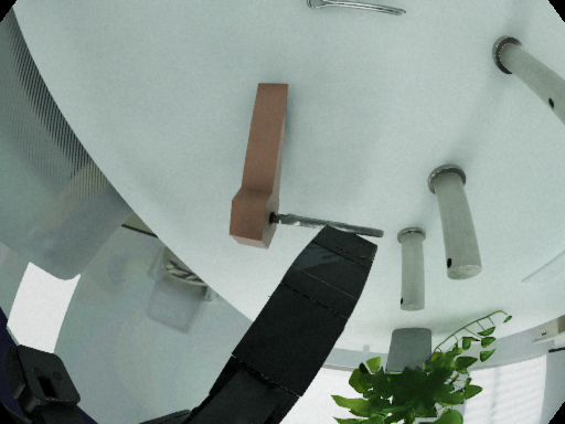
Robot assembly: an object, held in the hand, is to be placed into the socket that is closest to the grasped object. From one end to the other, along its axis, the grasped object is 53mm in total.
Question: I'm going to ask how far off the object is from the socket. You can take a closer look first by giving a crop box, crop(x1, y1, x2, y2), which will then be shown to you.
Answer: crop(220, 150, 340, 270)
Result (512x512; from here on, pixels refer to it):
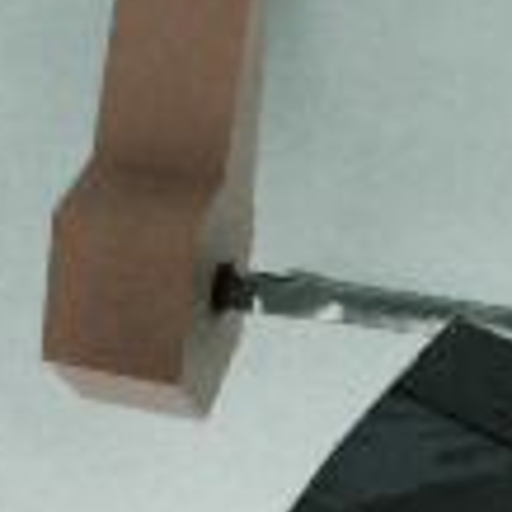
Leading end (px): (225, 287)
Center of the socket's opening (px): (222, 290)
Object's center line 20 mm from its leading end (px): (401, 314)
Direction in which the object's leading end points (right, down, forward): [-0.97, -0.14, 0.18]
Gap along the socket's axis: 1.1 mm
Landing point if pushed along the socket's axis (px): (215, 286)
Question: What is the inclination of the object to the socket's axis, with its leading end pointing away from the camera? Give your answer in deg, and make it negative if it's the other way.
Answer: -0.6
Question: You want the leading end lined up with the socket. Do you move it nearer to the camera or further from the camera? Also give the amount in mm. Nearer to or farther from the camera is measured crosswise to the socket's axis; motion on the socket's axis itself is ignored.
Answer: Can't tell exactly from this view: somewhere between 0.0 mm and 11.0 mm further. I'd look again from closer, or from another side.
